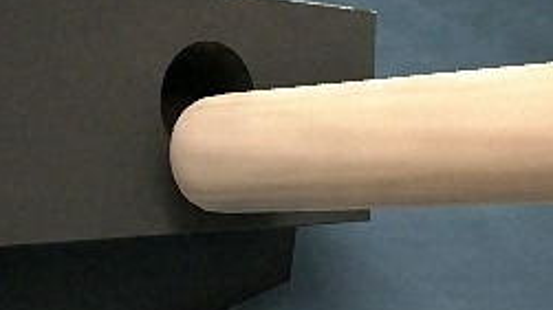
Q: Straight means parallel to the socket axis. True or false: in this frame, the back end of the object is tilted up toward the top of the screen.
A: True

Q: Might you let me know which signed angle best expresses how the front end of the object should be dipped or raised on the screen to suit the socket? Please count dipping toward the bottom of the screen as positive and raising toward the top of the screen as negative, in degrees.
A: -5.1°

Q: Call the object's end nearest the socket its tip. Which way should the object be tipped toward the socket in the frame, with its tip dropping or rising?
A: rising

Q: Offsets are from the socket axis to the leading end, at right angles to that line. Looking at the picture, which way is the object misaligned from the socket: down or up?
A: Down

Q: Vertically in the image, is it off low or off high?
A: Low

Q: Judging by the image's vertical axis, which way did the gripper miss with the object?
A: Down

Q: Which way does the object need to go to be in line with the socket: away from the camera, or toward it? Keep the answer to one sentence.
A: It needs to go away from the camera.

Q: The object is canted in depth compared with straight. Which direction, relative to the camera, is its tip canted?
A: Toward the camera

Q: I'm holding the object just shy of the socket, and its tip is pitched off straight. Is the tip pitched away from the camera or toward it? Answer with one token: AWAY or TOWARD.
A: TOWARD
